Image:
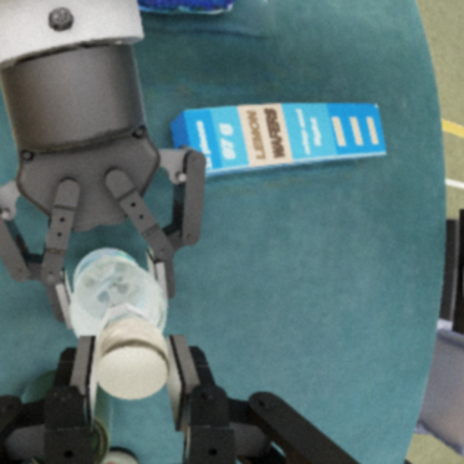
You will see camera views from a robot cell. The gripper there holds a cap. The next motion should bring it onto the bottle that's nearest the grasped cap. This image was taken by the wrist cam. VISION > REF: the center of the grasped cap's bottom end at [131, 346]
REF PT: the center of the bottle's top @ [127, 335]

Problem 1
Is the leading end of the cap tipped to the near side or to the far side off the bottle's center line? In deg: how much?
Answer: 16° to the near side
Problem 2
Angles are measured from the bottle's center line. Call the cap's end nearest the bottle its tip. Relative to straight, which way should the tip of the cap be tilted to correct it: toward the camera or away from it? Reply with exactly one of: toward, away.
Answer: away
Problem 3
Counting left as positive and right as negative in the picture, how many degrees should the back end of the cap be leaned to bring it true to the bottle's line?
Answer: -10°
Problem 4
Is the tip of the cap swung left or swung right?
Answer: It's swung right.
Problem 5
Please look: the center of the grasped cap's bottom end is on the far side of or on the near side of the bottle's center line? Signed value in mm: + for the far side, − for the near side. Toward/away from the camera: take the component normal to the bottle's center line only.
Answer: 0.2
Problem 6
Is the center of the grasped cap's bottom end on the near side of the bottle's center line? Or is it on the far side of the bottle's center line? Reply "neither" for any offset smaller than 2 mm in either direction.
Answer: neither
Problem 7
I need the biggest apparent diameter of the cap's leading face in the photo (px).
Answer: 68
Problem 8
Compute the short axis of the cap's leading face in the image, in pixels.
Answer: 53
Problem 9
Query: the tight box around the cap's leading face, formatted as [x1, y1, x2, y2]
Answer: [97, 318, 164, 371]
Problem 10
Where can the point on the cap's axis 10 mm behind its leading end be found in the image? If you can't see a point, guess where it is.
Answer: [131, 360]
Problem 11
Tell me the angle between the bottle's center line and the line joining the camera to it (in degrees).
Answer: 19
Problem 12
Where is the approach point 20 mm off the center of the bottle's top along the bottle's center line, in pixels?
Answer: [132, 349]
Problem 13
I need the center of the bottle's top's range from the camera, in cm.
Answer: 18.5 cm
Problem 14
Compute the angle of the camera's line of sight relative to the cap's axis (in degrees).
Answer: 38
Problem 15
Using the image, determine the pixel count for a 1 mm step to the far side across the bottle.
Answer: 2.0
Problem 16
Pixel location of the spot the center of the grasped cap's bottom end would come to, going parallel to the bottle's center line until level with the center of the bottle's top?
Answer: [127, 336]
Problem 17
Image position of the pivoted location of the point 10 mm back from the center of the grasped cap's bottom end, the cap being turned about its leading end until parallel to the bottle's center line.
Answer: [133, 354]
